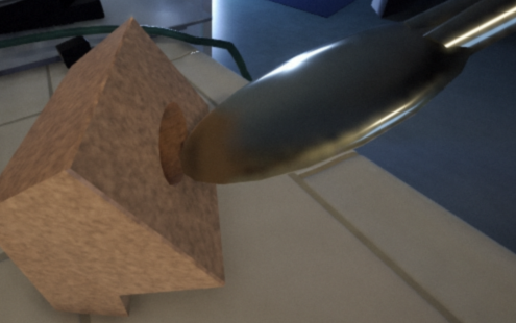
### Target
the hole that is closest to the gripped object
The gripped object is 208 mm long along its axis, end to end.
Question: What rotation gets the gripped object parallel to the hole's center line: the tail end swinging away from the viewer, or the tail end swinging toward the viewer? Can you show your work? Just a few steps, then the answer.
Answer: Leading end at [179, 160]
50 mm back along its center line: [388, 56]
If it were straight, that would be at [398, 75]
The difference has a component of 4.5 px toward the viewer
At about 1.43 px/mm, that's 4.5 / 1.43 = 3.1 mm
Its tail end leans asin(3.1 / 50) = 4° that way, so its leading end points away from the viewer
So: Away
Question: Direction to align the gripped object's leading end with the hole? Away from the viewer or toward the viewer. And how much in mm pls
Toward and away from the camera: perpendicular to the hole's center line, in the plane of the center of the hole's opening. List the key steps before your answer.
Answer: Leading end at [179, 160], hole at [174, 138]
Gap along the axis ≈ 0.1 mm
Pushed straight in, it lands at [179, 160]
Its miss has a component of 5.1 px toward the viewer
Scale that way ≈ 1.55 px/mm
Offset = 5.1 / 1.55 = 3.3 mm
So: Away, 3.3 mm
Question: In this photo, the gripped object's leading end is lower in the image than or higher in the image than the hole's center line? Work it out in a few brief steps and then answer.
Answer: Leading end at [179, 160], hole at [174, 138]
Gap along the axis ≈ 0.1 mm
Pushed straight in, it lands at [179, 160]
Its miss has a component of 22.9 px toward the bottom of the picture
Scale that way ≈ 3.48 px/mm
Offset = 22.9 / 3.48 = 6.6 mm
So: Lower
